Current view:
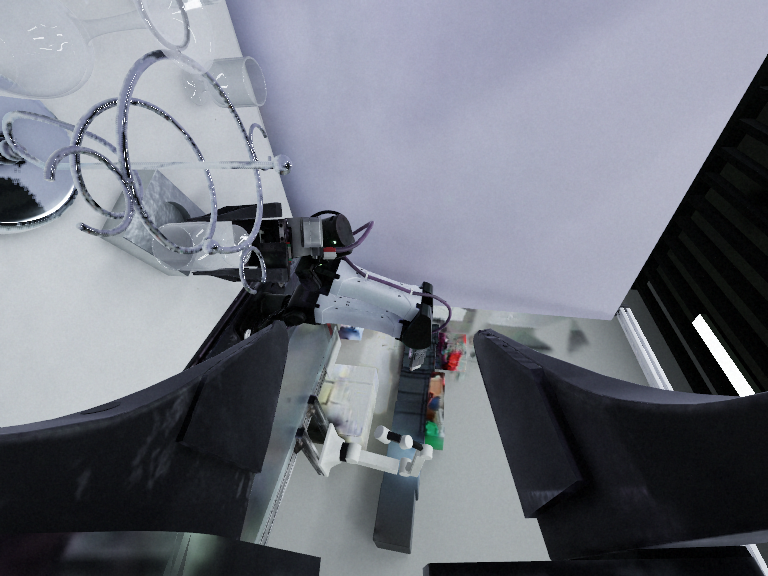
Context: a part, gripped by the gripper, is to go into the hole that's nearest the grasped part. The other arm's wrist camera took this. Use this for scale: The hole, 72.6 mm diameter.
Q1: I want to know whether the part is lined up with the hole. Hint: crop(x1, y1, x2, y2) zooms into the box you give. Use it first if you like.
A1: crop(90, 140, 260, 310)
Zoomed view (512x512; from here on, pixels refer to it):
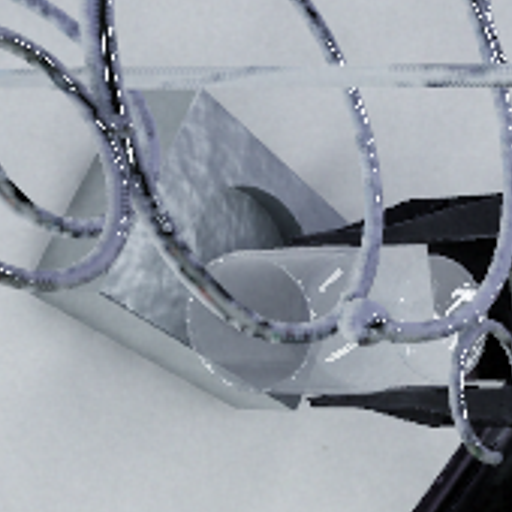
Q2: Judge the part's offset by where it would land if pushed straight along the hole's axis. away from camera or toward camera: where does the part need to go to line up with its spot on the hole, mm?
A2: away from camera, 7 mm
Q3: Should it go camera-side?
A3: No.
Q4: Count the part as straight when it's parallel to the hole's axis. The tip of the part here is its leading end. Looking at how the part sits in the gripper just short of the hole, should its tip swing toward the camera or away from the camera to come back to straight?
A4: Its tip should swing 7° toward the camera.
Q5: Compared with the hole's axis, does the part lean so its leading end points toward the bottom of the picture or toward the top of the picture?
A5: Down
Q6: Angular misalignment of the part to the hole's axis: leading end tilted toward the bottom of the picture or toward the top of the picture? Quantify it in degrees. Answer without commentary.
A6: Down, 3°
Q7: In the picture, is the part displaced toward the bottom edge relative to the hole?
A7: Yes
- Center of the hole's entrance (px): [254, 262]
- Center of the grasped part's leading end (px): [254, 322]
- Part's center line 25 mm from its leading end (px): [294, 321]
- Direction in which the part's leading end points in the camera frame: [-0.95, -0.02, 0.30]
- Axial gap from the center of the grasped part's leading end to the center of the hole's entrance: 5 mm
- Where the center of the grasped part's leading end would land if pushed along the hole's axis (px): [246, 322]
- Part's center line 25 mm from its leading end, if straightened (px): [299, 324]
